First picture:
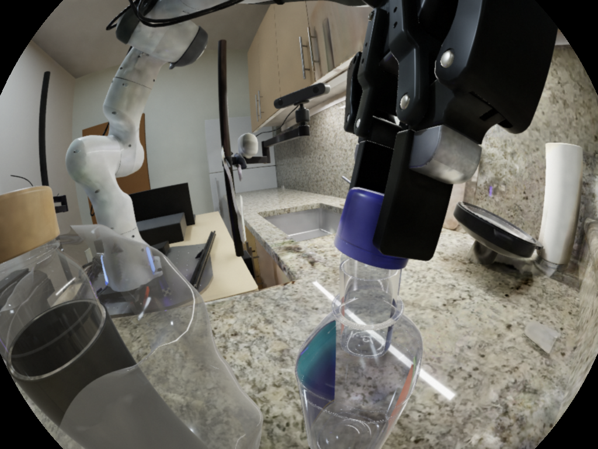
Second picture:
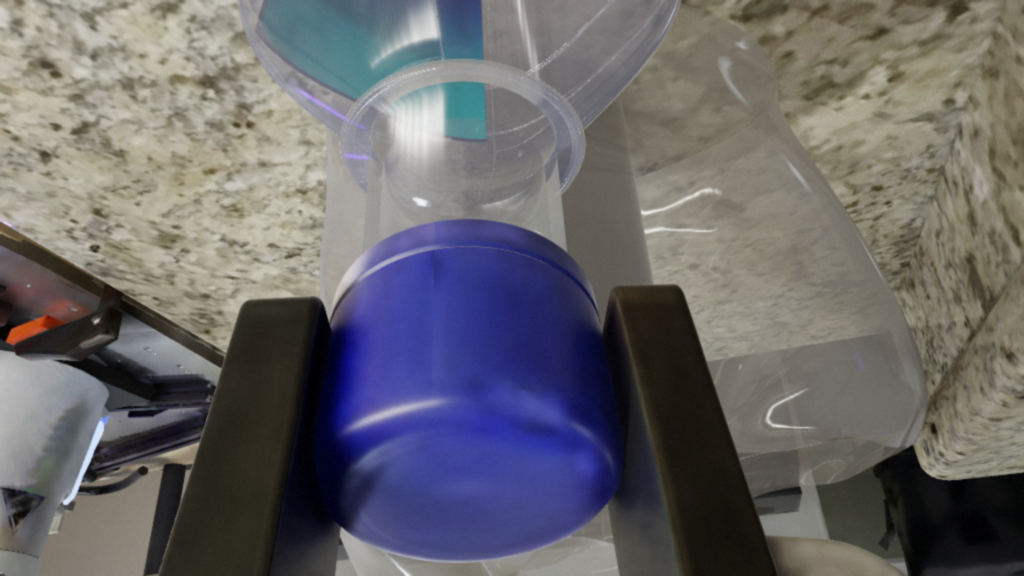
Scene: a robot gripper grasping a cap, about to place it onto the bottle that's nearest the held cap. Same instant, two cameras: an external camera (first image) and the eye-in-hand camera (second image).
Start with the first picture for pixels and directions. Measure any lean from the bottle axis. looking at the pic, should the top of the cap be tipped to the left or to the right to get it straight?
left
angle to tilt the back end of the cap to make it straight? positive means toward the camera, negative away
+6.1°
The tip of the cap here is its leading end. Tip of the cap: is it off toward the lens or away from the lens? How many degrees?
Toward the lens, 6.1°
